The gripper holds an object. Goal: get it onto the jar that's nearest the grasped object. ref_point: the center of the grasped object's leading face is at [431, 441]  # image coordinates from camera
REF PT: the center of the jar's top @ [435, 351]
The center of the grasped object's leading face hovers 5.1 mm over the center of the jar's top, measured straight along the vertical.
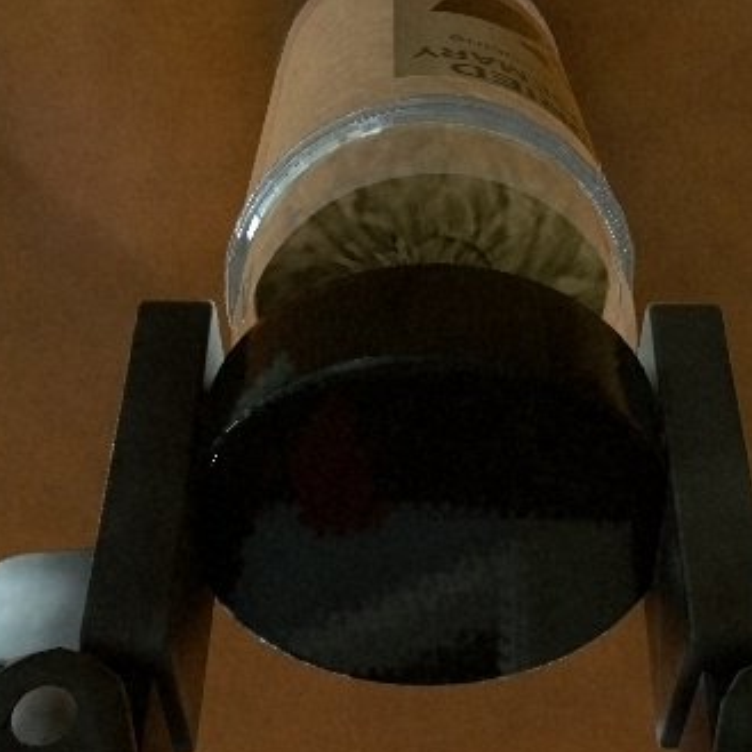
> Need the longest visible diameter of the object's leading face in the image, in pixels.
454 px
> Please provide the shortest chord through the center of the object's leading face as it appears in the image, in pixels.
329 px
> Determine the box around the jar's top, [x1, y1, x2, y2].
[234, 164, 635, 519]
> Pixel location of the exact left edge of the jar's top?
[230, 364]
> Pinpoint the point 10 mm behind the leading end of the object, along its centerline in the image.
[432, 518]
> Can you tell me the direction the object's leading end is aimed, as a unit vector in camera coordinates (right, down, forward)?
[-0.03, -0.60, 0.80]
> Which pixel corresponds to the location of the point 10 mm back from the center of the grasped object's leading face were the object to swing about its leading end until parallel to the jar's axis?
[434, 499]
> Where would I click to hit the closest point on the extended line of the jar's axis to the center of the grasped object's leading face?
[437, 376]
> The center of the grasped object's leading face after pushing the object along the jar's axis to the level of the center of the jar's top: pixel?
[430, 415]
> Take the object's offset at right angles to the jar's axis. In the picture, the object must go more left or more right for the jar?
More right
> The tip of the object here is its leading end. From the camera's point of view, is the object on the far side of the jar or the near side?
The far side
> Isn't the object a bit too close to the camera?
No
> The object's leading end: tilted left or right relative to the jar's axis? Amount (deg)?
right, 2 degrees
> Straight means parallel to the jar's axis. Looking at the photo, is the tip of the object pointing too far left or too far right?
It's pointing too far right.
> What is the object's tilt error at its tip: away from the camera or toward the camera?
The tip is off by 13° toward the camera.
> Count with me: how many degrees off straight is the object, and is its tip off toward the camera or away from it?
13 degrees, toward the camera.
